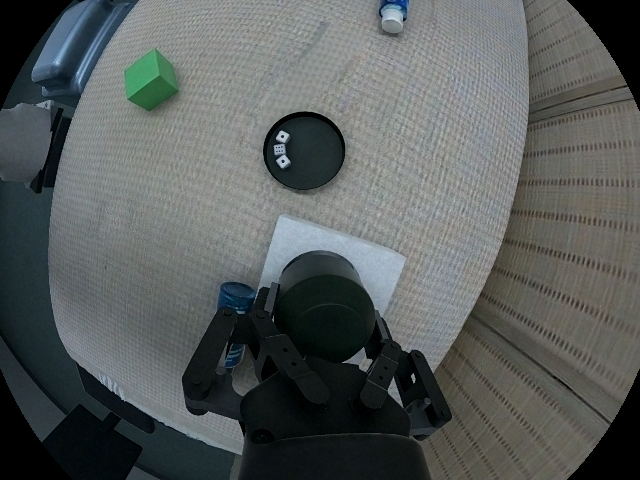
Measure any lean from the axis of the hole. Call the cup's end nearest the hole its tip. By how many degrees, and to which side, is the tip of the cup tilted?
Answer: 3° to the left

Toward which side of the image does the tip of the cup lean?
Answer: Left

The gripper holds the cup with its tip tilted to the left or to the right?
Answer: The tip is tilted to the left.
